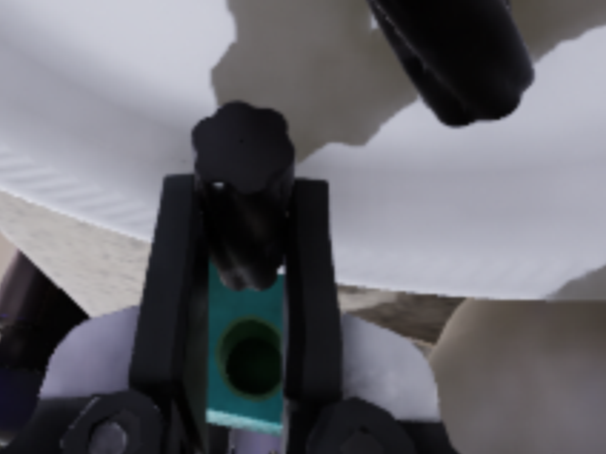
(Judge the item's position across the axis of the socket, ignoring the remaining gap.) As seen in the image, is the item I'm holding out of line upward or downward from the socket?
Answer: upward
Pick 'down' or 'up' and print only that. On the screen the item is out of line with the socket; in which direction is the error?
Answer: up
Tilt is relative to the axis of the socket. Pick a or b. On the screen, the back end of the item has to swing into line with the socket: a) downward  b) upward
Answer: a
